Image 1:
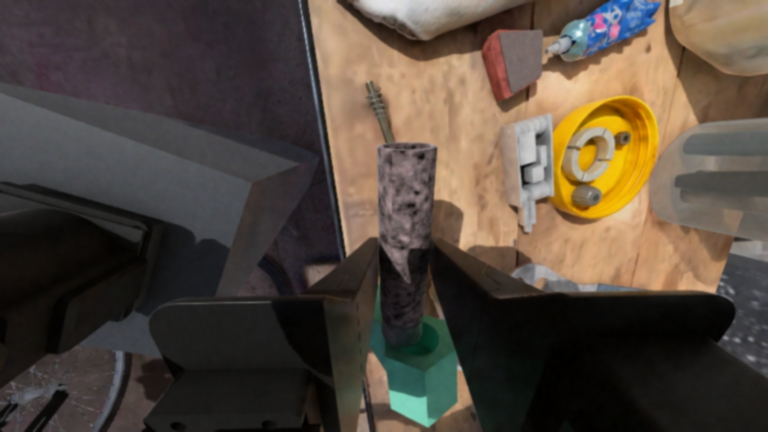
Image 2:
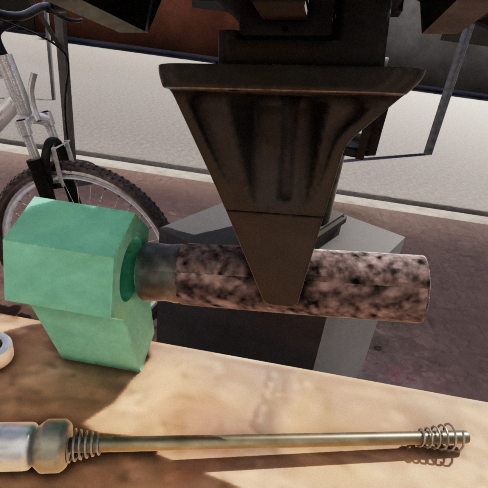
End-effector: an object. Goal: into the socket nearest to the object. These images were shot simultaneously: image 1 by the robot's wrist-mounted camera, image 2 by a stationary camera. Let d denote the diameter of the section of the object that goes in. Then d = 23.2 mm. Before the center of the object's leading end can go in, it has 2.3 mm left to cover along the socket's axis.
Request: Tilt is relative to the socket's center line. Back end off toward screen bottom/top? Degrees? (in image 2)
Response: Toward screen top, 5°
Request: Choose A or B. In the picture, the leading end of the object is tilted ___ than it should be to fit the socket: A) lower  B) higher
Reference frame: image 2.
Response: A
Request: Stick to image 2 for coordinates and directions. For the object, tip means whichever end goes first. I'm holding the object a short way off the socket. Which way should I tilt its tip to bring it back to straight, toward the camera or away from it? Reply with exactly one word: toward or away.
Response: toward
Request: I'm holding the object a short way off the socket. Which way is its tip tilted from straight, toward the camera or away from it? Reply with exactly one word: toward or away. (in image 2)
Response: away
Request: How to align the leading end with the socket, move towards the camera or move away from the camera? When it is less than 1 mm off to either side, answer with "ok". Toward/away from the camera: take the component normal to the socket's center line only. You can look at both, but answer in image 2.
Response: Towards
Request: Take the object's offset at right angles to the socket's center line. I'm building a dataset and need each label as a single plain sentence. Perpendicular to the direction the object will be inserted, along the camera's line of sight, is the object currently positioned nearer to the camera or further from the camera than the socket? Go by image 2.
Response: It is positioned further from the camera.
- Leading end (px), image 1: [401, 330]
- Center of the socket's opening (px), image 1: [417, 337]
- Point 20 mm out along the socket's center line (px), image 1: [415, 306]
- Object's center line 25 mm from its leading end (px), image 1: [402, 295]
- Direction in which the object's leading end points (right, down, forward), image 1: [0.01, 0.91, 0.41]
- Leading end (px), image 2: [144, 271]
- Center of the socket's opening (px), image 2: [131, 269]
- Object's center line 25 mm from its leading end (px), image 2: [208, 275]
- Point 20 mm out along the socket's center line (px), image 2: [186, 278]
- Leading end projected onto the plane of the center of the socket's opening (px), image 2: [138, 270]
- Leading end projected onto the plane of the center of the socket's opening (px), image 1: [401, 333]
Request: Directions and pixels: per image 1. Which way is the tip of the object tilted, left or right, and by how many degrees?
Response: Left, 5 degrees
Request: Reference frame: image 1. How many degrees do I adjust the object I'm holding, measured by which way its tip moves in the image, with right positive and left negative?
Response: 5°
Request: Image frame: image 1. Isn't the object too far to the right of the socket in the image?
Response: No
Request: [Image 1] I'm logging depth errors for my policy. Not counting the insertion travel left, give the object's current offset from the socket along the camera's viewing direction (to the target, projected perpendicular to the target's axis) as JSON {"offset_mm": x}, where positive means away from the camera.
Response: {"offset_mm": 2.9}
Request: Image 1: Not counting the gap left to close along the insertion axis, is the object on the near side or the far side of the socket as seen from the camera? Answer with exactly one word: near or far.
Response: far
